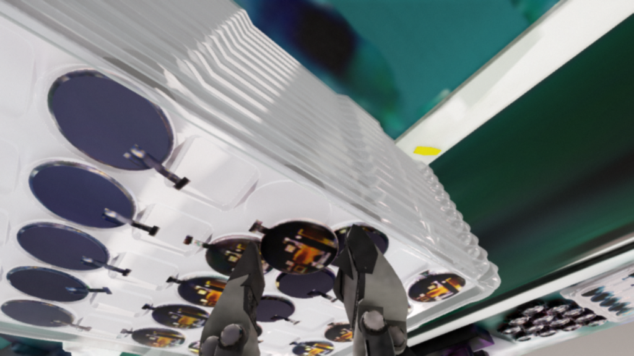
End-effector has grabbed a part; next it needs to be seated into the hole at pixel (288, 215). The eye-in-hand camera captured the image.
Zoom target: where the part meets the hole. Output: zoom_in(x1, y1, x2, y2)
zoom_in(230, 140, 400, 310)
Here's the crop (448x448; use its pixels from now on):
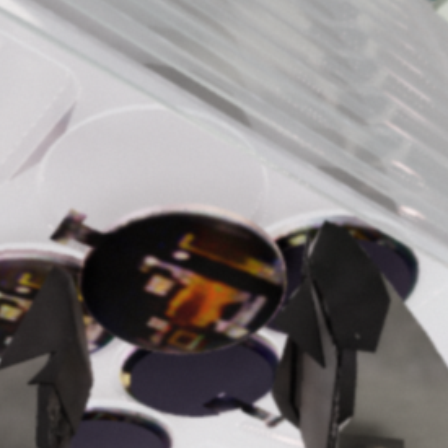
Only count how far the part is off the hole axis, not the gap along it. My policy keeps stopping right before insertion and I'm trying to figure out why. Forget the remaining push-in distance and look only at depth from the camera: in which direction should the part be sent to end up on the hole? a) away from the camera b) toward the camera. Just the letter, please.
b
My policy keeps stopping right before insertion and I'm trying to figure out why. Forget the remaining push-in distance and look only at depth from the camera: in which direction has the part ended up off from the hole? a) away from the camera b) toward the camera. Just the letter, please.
a
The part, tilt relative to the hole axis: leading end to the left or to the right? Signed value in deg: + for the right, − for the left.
1
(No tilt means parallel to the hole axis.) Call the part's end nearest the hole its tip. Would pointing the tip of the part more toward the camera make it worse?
No
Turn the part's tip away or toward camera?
toward
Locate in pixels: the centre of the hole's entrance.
(154, 198)
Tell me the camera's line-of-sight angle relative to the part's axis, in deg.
48°
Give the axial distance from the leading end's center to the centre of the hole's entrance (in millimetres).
6.6 mm
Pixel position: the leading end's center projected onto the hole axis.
(153, 222)
